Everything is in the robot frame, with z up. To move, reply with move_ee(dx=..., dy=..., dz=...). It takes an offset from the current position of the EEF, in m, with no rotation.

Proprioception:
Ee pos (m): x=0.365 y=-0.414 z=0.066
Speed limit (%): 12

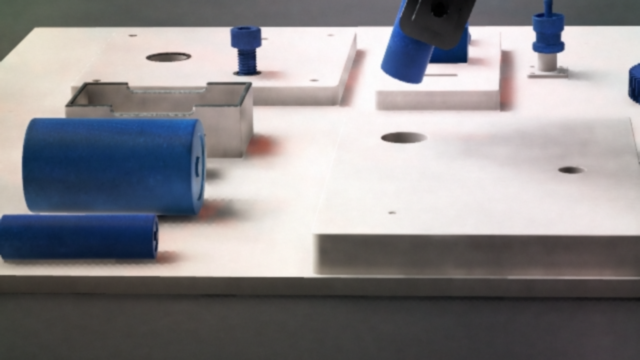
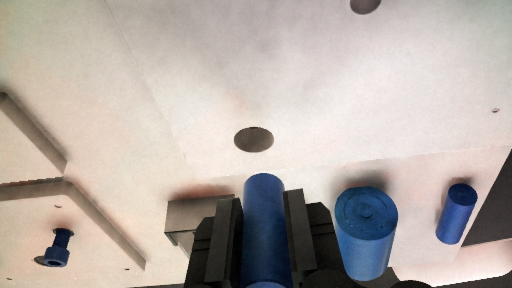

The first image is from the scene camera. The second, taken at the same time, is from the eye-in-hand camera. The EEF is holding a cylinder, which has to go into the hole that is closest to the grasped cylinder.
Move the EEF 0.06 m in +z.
move_ee(dx=0.000, dy=0.000, dz=0.060)

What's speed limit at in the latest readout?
12%
